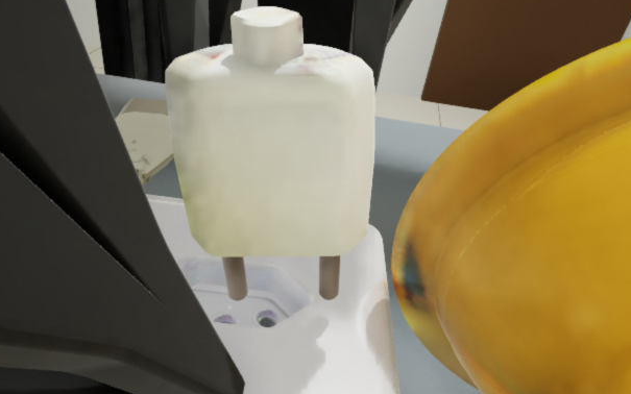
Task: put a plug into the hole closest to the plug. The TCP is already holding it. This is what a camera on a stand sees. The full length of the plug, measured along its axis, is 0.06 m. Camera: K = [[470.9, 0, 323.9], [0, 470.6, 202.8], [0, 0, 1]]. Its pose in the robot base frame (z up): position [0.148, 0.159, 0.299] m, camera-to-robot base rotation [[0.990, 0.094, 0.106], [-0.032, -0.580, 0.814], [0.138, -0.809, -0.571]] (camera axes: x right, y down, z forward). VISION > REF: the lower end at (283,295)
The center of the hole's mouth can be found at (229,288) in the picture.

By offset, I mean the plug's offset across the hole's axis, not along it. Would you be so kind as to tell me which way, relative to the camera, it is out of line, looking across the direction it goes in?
Toward the camera
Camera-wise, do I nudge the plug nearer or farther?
farther
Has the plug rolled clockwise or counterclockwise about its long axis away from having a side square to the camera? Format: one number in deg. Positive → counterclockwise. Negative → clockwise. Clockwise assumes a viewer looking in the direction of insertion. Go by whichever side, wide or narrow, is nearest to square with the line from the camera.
-5
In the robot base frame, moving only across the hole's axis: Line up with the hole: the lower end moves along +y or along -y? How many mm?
5 mm +y
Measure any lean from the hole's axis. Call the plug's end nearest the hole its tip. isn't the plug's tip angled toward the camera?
no
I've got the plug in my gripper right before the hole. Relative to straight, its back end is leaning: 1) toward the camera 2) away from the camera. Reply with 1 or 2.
1
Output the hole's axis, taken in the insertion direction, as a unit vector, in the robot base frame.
[0.00, 0.00, -1.00]
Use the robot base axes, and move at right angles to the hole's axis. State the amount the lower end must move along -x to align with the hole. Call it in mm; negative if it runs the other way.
12
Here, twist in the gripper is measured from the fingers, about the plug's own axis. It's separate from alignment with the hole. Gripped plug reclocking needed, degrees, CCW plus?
-3°
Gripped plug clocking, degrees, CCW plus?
+3°
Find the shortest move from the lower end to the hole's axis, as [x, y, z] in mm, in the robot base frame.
[-12.3, 5.0, 0.0]
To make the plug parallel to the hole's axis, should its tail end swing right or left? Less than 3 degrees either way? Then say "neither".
right
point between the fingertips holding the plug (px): (274,129)
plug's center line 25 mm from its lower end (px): (278,208)
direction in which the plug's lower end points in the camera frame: [-0.01, 0.78, 0.63]
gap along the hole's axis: 4 mm
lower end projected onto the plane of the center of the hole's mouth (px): (282,308)
